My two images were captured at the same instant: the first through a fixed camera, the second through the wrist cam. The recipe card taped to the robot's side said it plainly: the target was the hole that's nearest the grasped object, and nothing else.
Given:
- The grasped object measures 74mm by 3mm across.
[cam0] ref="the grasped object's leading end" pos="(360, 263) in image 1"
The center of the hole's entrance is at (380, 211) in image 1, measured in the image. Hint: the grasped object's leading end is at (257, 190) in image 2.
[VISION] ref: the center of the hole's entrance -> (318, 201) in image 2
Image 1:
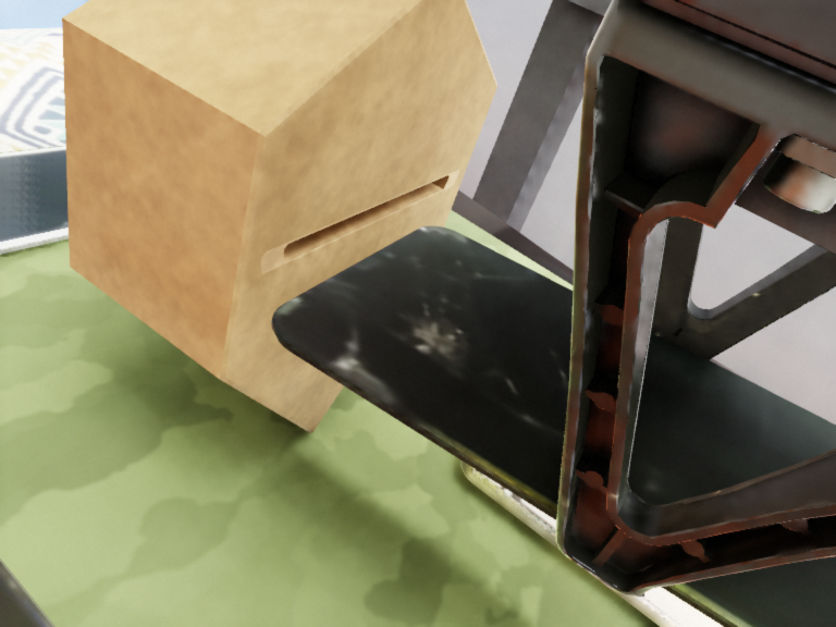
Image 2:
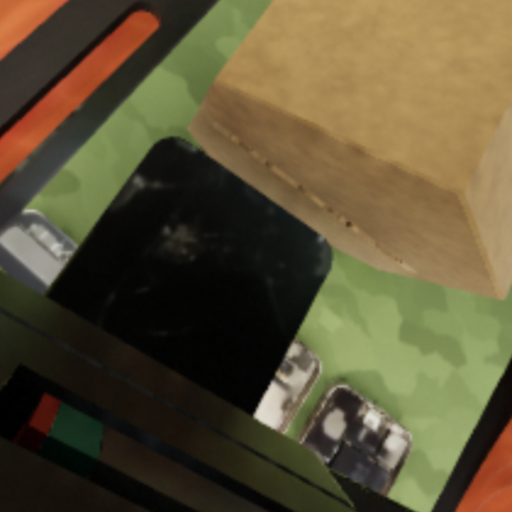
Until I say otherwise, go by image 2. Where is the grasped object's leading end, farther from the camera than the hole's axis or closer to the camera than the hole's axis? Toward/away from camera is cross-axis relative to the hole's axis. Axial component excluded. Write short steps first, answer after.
Image 2: leading end at (257, 190), hole at (318, 201)
Image 1: leading end at (360, 263), hole at (380, 211)
Let g be the gap along the axis, d the offset away from image 2's camera, and s the offset to the right in image 2
s ≈ -19.5 mm
In image 2 it looks 7.4 mm out along the axis: 0.96 g + 0.27 d + 0.02 s = 7.4
In image 1 it looks 13.1 mm across the axis (down is positive): 0.69 d - 0.72 s = 13.1
Solving: g = 8.5 mm, d = -1.4 mm
Answer: closer
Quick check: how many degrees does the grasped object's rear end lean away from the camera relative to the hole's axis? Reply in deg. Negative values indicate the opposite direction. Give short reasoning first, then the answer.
If it were straight, the grasped object would be seen about 78° from end-on
It's seen about 75° from end-on
Its rear end leans 78 - 75 = 3° closer to the camera, so its leading end points farther from the camera
Answer: -3
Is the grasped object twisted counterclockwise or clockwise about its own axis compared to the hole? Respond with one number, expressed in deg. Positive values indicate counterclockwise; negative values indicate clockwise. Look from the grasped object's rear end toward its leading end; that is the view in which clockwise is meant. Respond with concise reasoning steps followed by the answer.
Across its leading end, its midline runs from (176, 133) to (331, 242)
Matched to the hole, that would run from (176, 133) to (331, 242)
So it's rolled about 0°
Answer: 0
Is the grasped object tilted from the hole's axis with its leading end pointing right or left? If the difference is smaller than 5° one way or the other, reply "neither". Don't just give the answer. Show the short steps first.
Leading end at (257, 190)
50 mm back along its center line: (174, 324)
If it were straight, that would be at (171, 320)
The difference has a component of 4.9 px right
At about 3.23 px/mm, that's 4.9 / 3.23 = 1.5 mm
Its rear end leans asin(1.5 / 50) = 2° that way, so its leading end points left
Answer: neither
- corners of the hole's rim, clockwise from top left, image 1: (285, 245), (449, 174), (444, 188), (281, 264)
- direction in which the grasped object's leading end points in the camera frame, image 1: [-0.83, -0.47, 0.28]
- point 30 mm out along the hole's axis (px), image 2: (272, 277)
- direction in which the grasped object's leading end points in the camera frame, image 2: [0.53, -0.81, 0.25]
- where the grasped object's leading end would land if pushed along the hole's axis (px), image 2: (270, 170)
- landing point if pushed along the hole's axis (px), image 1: (332, 246)
